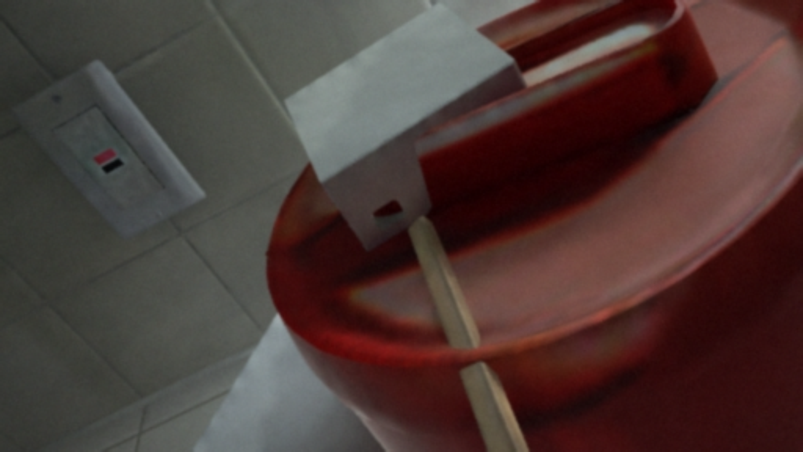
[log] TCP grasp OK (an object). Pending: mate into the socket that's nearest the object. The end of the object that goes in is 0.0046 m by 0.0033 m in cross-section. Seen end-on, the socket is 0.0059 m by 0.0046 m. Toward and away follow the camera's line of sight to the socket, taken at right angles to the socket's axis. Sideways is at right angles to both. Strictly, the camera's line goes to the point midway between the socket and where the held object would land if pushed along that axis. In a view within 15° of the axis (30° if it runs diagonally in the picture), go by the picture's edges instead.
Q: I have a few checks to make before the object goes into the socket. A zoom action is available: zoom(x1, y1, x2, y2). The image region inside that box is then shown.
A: zoom(310, 130, 480, 300)
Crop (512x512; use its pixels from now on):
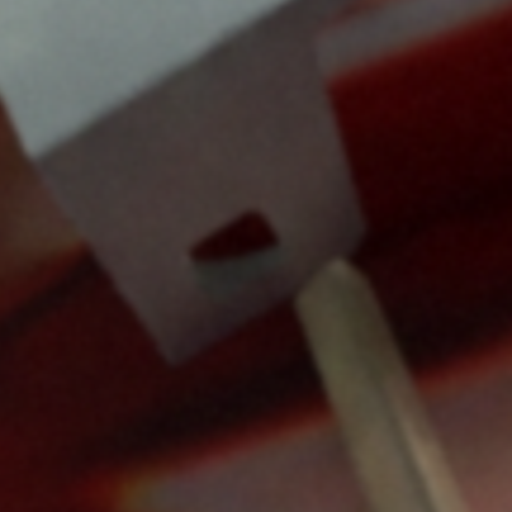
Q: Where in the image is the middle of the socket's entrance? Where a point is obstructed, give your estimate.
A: (235,254)
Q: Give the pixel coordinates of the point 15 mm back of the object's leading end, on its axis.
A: (380,416)
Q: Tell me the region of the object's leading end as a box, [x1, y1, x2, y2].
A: [290, 255, 372, 329]
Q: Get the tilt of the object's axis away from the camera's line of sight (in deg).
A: 32
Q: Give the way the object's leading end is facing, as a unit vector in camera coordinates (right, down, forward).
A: [-0.18, -0.49, 0.85]
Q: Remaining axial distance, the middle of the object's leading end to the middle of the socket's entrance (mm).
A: 3 mm
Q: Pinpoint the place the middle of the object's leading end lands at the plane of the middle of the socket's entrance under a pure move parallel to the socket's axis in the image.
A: (317,270)
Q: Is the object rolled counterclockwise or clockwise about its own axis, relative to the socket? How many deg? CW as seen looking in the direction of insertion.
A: 17 degrees counterclockwise
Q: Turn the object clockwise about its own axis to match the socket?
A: Yes
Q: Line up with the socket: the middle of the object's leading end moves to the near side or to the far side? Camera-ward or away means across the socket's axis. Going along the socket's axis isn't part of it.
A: Near side
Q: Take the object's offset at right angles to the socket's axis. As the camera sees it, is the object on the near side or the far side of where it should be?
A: the far side
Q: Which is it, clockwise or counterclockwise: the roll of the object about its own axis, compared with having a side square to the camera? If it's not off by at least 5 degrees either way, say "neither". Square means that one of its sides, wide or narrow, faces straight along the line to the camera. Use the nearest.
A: Counterclockwise
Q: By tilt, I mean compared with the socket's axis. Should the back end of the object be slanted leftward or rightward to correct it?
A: It should be slanted rightward.
